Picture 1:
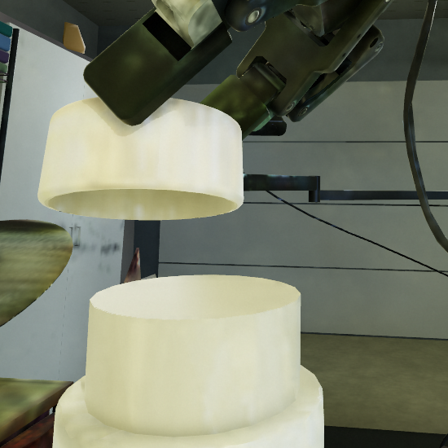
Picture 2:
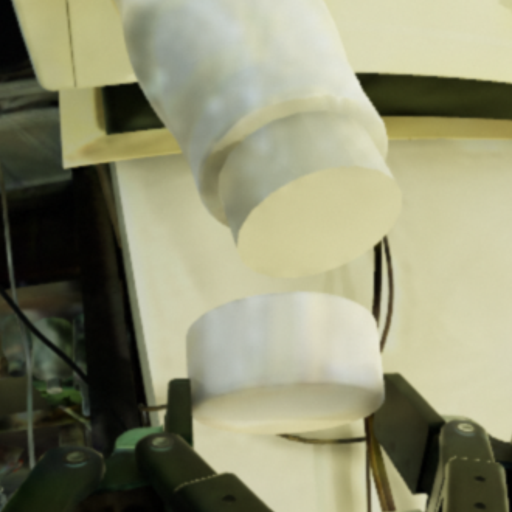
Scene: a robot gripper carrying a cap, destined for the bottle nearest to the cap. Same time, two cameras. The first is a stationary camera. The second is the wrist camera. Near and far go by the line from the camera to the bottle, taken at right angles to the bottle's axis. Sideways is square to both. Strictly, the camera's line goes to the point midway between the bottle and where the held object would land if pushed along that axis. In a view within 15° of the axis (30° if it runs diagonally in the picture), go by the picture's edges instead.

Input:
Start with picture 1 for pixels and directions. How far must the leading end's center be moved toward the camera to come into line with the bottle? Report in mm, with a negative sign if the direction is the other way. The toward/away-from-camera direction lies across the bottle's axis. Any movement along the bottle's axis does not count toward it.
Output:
+24
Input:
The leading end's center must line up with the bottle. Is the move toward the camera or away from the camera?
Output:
Toward
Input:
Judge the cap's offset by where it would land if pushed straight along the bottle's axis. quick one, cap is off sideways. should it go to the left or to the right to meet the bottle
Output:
to the right
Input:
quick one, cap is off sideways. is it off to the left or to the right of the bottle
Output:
to the left
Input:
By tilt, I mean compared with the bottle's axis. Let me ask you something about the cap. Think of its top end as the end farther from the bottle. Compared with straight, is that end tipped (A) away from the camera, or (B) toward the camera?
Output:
A
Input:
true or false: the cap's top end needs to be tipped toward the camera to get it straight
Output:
true
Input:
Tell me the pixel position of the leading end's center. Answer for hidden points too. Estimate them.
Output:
x=145, y=207
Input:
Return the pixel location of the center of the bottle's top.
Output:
x=199, y=292
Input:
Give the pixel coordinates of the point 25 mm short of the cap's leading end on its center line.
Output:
x=150, y=131
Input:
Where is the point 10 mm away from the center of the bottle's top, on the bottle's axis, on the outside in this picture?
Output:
x=200, y=255
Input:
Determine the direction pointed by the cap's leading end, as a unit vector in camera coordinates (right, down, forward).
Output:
[0.03, 0.95, -0.32]
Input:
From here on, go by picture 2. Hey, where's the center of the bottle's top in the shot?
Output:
x=322, y=228
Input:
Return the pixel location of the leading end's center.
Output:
x=281, y=333
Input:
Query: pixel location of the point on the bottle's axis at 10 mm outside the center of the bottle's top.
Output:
x=333, y=253
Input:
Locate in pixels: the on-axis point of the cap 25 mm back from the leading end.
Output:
x=286, y=408
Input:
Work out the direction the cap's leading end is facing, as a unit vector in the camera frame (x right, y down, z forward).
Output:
[-0.01, -0.92, 0.39]
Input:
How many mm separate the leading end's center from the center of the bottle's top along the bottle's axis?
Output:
22 mm
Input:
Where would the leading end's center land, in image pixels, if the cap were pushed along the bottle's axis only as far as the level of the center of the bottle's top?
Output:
x=262, y=277
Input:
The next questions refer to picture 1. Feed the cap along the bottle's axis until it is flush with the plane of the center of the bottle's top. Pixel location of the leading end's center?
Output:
x=142, y=278
